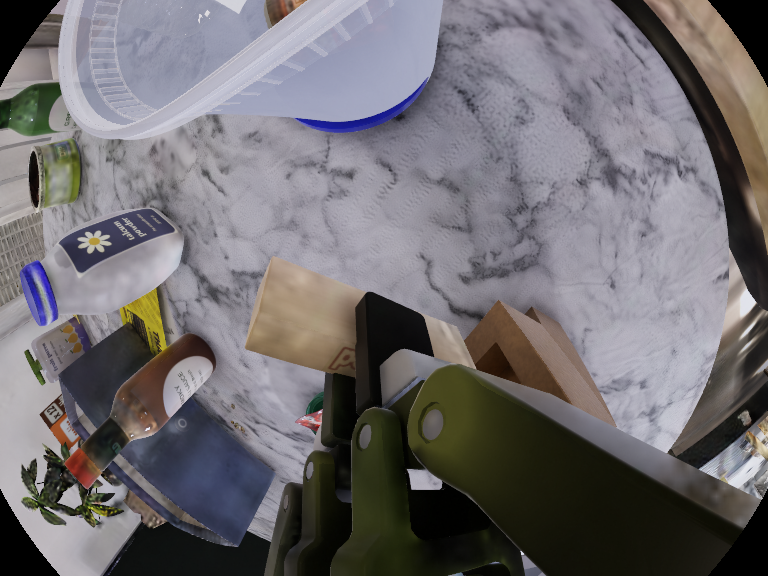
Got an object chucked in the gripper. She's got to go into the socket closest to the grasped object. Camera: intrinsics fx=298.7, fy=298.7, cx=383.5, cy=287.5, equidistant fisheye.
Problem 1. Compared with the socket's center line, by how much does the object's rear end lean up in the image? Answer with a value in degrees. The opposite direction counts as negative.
-3

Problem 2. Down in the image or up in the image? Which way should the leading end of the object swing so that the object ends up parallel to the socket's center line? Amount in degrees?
Down, 3°

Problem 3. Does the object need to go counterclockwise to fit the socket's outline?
Yes

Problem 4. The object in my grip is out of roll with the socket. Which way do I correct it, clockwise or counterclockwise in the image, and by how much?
Counterclockwise, by 5°.

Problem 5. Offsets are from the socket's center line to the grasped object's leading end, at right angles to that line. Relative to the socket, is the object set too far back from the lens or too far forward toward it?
Too far forward toward the lens, 1.6 mm.

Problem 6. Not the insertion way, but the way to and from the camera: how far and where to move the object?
1.6 mm farther from the camera

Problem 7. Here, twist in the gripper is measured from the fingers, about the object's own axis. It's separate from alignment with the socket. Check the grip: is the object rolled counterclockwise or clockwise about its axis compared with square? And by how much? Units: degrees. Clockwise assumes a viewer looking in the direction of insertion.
Counterclockwise, 3°

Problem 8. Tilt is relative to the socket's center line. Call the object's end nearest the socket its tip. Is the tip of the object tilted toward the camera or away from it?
away

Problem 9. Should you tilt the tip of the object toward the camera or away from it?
toward

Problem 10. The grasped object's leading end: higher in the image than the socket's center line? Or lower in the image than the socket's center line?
Higher

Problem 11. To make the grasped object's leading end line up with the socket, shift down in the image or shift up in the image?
Down
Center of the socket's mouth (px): [495, 378]
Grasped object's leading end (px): [455, 361]
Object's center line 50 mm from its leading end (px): [336, 326]
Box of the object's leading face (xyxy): [434, 326, 480, 399]
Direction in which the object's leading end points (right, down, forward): [0.83, 0.34, 0.44]
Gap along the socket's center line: 26.4 mm
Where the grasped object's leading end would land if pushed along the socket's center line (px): [498, 375]
